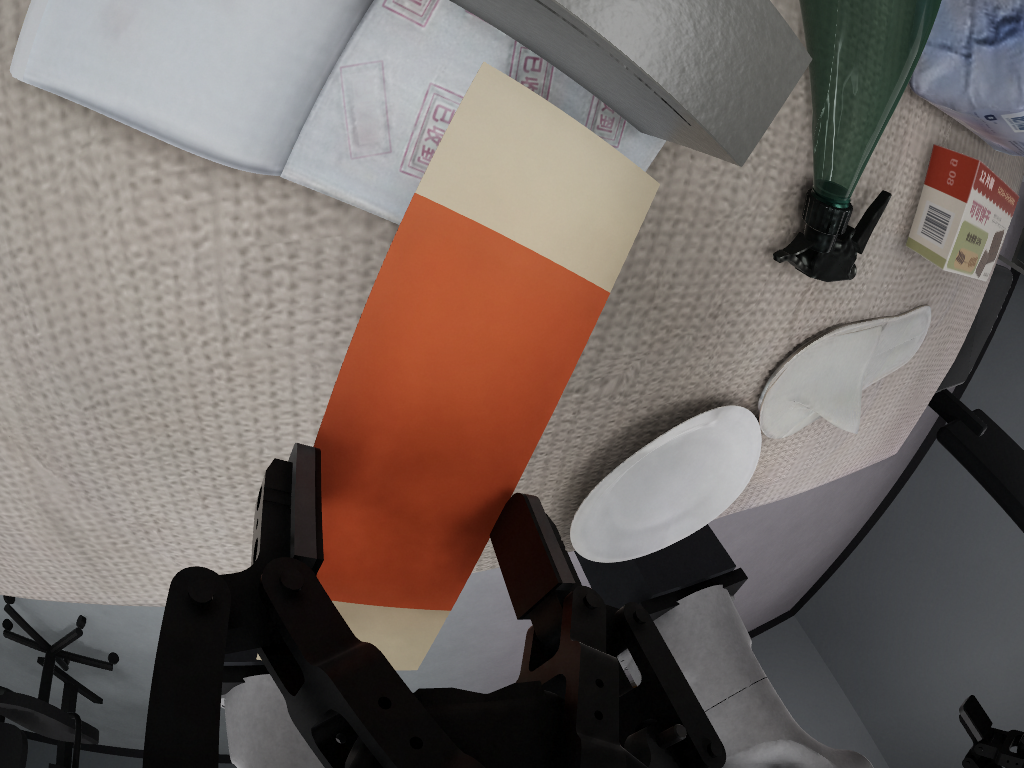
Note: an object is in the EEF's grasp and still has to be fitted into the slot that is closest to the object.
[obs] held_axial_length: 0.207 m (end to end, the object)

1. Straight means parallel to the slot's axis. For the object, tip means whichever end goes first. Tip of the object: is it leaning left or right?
Left.

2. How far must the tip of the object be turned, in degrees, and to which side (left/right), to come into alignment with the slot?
7 degrees, right

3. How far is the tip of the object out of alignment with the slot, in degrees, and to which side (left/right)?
7 degrees, left

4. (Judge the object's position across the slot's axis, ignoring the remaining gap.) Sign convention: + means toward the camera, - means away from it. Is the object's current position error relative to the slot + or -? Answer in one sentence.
The error is +.

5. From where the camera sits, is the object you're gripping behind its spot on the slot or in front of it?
In front

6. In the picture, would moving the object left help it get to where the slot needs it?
Yes

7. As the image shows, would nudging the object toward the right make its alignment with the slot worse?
Yes

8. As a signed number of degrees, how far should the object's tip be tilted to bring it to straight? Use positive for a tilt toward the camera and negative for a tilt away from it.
+14°

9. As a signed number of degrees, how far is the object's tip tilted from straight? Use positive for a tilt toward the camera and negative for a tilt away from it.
-14°
